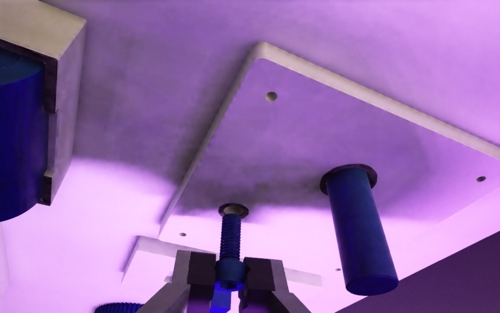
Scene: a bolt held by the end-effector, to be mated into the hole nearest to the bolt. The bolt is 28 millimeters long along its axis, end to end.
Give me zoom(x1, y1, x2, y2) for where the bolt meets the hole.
zoom(180, 170, 310, 300)
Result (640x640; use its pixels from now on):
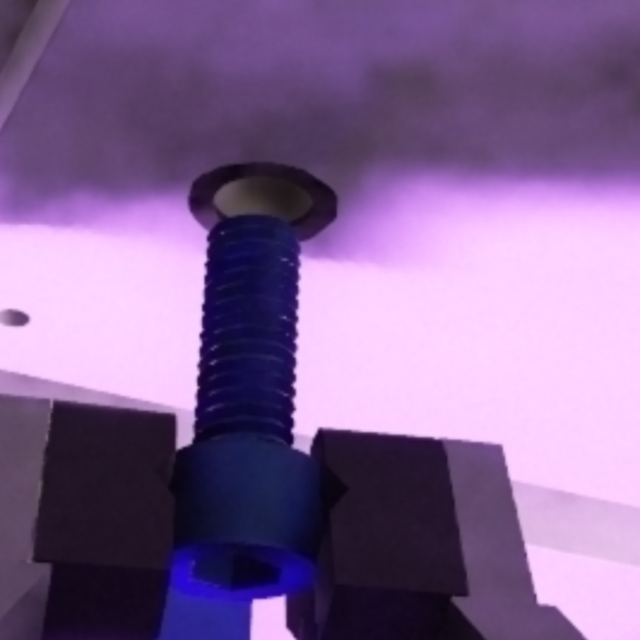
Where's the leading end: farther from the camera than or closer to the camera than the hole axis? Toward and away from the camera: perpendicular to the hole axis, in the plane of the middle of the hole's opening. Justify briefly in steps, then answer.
Leading end at (254, 238), hole at (263, 205)
Gap along the axis ≈ 4.3 mm
Pushed straight in, it lands at (256, 195)
Its miss has a component of 9.9 px closer to the camera
Scale that way ≈ 6.39 px/mm
Offset = 9.9 / 6.39 = 1.5 mm
=> closer
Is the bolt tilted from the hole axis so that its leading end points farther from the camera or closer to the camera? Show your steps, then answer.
If it were straight, the bolt would be seen about 58° from end-on
It's seen about 60° from end-on
Its rear end leans 60 - 58 = 2° farther from the camera, so its leading end points closer to the camera
=> closer
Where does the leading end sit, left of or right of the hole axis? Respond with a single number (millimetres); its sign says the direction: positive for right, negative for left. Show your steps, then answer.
Leading end at (254, 238), hole at (263, 205)
Gap along the axis ≈ 4.3 mm
Pushed straight in, it lands at (256, 195)
Its miss has a component of 7.0 px left
Scale that way ≈ 11.48 px/mm
Offset = 7.0 / 11.48 = 0.6 mm
=> -0.6
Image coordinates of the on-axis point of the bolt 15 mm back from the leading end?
(245, 406)
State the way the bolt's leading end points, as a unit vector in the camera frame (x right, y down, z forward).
[0.01, -0.76, 0.65]
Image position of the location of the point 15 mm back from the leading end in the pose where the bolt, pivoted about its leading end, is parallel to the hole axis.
(246, 402)
